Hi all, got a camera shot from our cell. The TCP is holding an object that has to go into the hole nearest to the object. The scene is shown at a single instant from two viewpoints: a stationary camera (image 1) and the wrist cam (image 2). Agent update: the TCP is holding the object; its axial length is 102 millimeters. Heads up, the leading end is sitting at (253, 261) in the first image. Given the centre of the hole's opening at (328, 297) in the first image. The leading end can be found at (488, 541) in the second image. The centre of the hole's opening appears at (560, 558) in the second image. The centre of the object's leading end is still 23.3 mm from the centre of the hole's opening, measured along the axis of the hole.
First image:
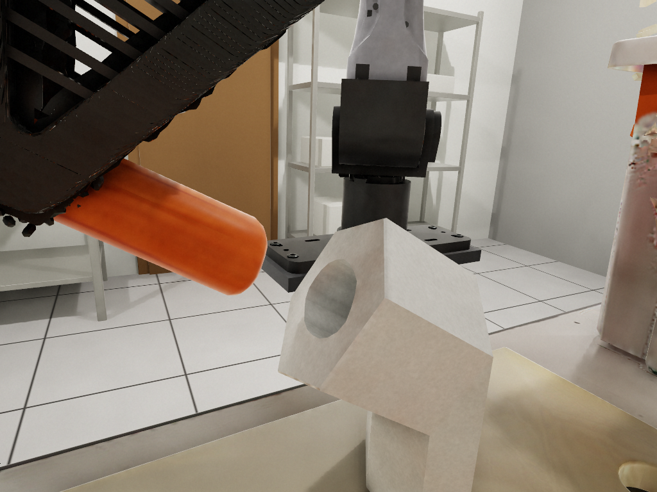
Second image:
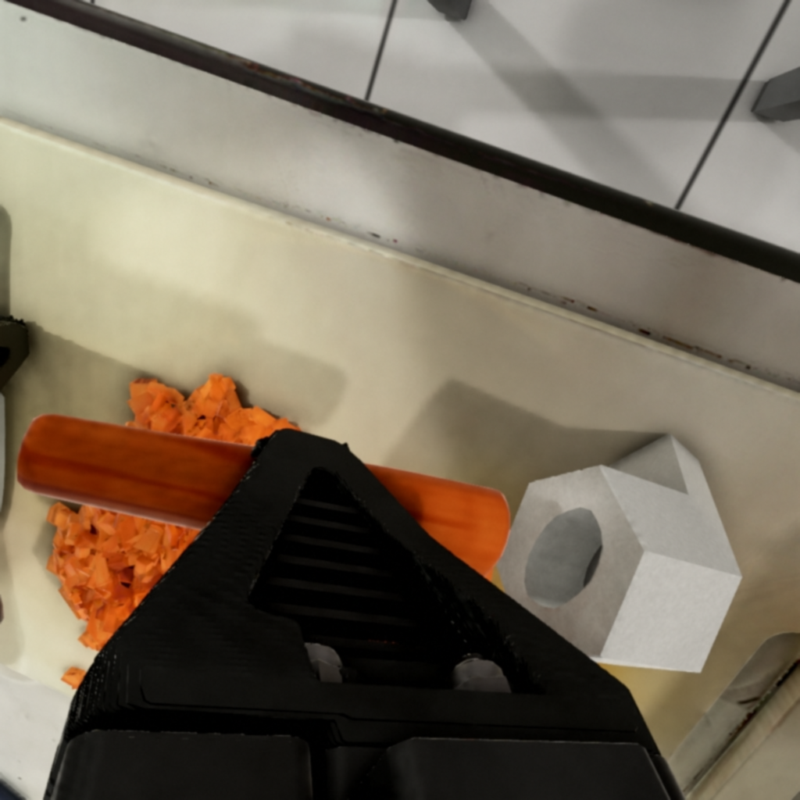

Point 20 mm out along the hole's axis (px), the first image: (265, 264)
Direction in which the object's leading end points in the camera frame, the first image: [0.80, 0.41, 0.44]
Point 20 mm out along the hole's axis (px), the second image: (500, 544)
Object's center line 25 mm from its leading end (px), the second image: (396, 523)
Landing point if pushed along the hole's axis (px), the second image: (558, 558)
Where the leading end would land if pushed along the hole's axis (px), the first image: (327, 299)

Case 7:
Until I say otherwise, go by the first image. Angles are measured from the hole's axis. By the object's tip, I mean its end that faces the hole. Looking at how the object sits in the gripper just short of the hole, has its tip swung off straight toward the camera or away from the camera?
Its tip has swung 4° away from the camera.

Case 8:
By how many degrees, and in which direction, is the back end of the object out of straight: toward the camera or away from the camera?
4°, toward the camera

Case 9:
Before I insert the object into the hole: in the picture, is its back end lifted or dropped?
Dropped

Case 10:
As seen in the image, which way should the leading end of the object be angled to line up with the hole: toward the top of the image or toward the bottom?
bottom
